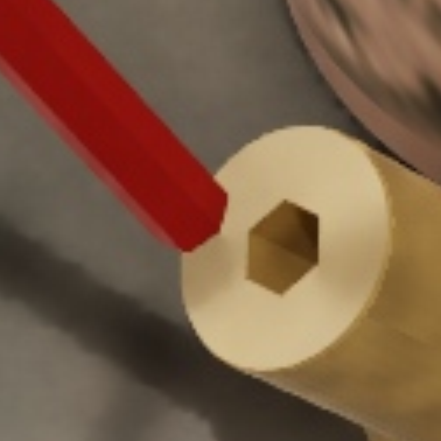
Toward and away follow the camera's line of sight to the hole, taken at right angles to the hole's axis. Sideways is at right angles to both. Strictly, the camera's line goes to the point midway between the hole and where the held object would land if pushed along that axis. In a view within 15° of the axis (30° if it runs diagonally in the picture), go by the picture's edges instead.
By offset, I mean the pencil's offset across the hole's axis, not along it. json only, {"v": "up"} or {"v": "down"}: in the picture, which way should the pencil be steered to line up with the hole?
{"v": "up"}

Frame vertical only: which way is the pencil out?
Toward the bottom

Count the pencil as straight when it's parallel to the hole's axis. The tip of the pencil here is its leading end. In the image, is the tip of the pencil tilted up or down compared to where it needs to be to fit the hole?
down

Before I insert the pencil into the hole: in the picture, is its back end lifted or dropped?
Lifted

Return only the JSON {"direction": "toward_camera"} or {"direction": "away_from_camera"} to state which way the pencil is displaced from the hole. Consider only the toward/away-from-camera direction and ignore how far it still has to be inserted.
{"direction": "away_from_camera"}

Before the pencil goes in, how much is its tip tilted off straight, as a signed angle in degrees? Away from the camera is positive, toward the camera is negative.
-11°
